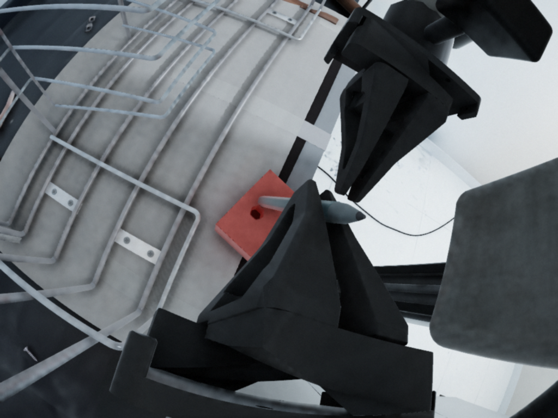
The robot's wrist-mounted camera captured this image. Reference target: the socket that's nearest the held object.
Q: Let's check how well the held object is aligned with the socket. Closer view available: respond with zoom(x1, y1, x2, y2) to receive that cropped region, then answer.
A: zoom(210, 150, 310, 250)
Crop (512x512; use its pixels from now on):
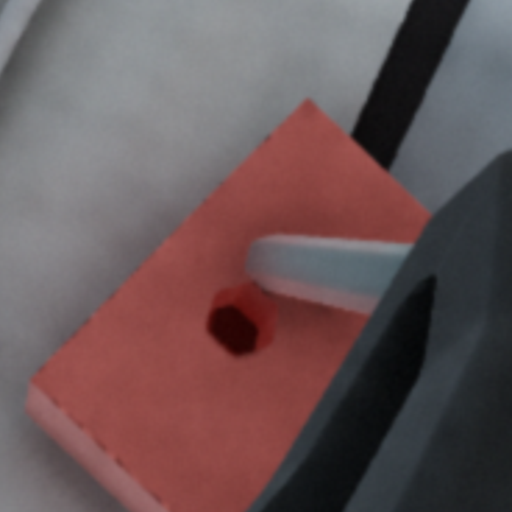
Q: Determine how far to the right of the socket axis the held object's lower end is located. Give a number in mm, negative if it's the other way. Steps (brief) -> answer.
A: Lower end at (270, 261), socket at (242, 319)
Gap along the axis ≈ 3.5 mm
Pushed straight in, it lands at (266, 267)
Its miss has a component of 22.7 px to the right
Scale that way ≈ 6.29 px/mm
Offset = 22.7 / 6.29 = 3.6 mm
Final answer: 3.6
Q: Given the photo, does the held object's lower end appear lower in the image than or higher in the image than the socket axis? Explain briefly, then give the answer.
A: Lower end at (270, 261), socket at (242, 319)
Gap along the axis ≈ 3.5 mm
Pushed straight in, it lands at (266, 267)
Its miss has a component of 53.3 px toward the top of the picture
Scale that way ≈ 6.27 px/mm
Offset = 53.3 / 6.27 = 8.5 mm
Final answer: higher
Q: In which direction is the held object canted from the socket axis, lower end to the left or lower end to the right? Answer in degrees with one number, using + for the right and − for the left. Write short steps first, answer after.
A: Lower end at (270, 261)
50 mm back along its center line: (374, 277)
If it were straight, that would be at (351, 165)
The difference has a component of 26.7 px to the right
At about 8.07 px/mm, that's 26.7 / 8.07 = 3.3 mm
Its top leans asin(3.3 / 50) = 4° that way, so its lower end points to the left
Final answer: -4
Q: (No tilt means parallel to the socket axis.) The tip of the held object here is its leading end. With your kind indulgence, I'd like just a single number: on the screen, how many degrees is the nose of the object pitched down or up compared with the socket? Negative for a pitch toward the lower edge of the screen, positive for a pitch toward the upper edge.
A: +15°
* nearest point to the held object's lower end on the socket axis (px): (246, 314)
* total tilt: 16°
